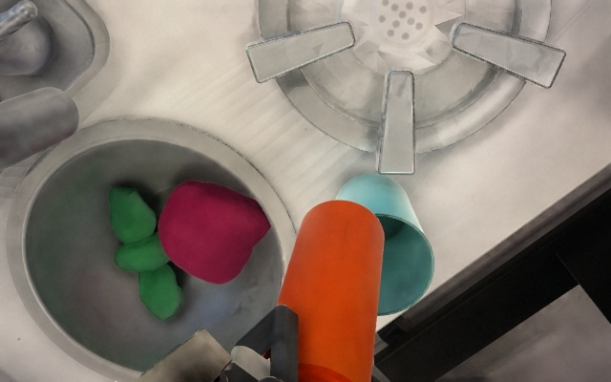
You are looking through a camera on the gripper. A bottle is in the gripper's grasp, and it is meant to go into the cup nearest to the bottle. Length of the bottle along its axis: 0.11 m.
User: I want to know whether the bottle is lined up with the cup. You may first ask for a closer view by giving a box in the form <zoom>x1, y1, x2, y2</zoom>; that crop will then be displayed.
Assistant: <zoom>160, 12, 530, 382</zoom>
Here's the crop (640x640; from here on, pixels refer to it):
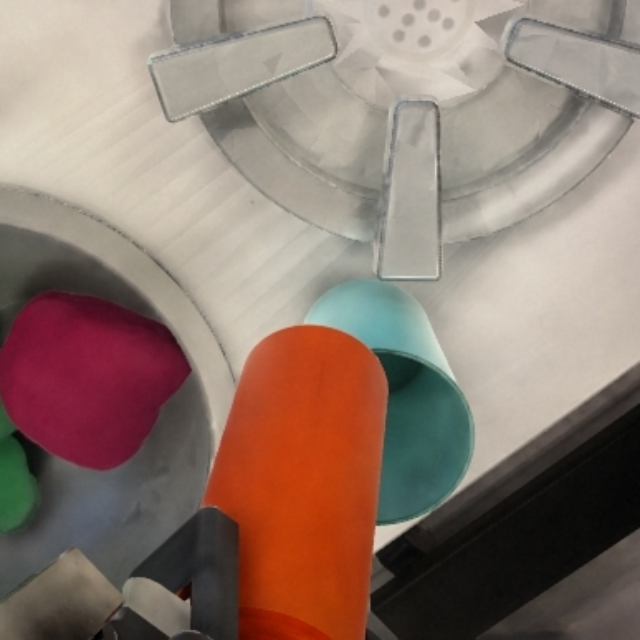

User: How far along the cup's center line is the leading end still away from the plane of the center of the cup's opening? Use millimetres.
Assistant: 6.0 mm

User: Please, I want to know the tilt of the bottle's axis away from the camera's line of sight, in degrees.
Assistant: 37 degrees

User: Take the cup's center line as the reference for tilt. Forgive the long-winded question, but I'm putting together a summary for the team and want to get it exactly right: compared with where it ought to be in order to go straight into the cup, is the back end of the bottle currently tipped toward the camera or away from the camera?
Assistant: Away

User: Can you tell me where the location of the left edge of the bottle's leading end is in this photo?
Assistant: [243, 380]

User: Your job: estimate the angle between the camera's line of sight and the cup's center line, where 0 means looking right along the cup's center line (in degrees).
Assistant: 27 degrees

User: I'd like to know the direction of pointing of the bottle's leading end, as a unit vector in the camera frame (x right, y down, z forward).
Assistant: [0.17, -0.54, 0.83]

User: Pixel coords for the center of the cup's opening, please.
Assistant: [375, 440]

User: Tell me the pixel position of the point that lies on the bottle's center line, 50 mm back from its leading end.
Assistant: [283, 539]

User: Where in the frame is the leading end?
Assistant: [314, 382]

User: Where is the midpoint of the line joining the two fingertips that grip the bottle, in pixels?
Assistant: [258, 605]

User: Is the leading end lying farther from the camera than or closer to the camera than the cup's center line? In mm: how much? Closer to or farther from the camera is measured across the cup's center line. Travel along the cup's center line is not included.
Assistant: Closer, 18.2 mm

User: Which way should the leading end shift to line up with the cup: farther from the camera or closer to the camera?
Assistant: Farther

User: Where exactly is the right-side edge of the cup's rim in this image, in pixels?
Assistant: [470, 437]

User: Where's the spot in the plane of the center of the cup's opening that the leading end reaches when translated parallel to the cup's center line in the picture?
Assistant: [315, 372]

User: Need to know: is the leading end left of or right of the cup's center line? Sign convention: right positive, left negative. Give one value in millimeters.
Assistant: -13.6

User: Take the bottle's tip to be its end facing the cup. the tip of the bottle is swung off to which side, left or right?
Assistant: right

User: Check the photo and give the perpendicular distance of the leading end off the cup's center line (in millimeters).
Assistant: 22.7 mm
